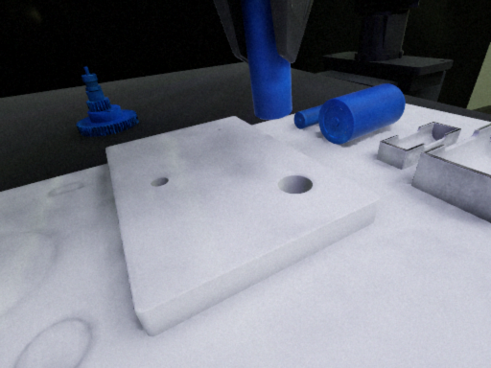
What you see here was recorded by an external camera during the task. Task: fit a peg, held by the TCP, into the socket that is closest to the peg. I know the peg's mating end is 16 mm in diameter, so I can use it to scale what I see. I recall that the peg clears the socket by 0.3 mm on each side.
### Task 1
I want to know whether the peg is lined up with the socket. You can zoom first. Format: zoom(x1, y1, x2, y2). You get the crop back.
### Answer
zoom(170, 0, 430, 260)
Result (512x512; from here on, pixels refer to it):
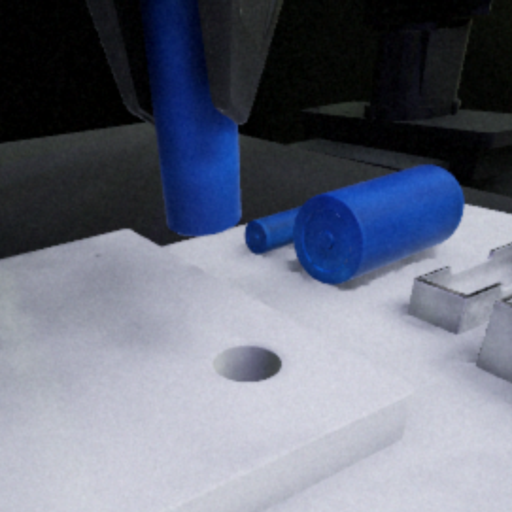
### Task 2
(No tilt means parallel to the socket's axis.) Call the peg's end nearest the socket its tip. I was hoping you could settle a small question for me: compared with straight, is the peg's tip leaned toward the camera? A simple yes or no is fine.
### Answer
No
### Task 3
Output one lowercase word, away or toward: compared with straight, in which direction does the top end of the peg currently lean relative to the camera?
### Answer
toward
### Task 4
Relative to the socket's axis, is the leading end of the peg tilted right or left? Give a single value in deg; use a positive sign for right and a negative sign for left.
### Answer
2
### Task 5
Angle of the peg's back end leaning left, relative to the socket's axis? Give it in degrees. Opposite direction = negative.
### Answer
2
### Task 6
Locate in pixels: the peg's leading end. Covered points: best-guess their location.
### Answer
(203, 221)
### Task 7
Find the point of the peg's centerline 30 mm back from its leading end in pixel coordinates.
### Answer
(192, 65)
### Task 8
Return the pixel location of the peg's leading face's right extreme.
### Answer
(241, 218)
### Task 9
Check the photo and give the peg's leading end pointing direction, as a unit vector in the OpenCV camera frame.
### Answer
[0.13, 0.79, 0.60]
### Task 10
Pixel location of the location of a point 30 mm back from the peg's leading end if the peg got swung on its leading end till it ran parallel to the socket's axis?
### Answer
(199, 63)
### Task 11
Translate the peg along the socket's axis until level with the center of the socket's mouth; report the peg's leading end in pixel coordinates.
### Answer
(207, 361)
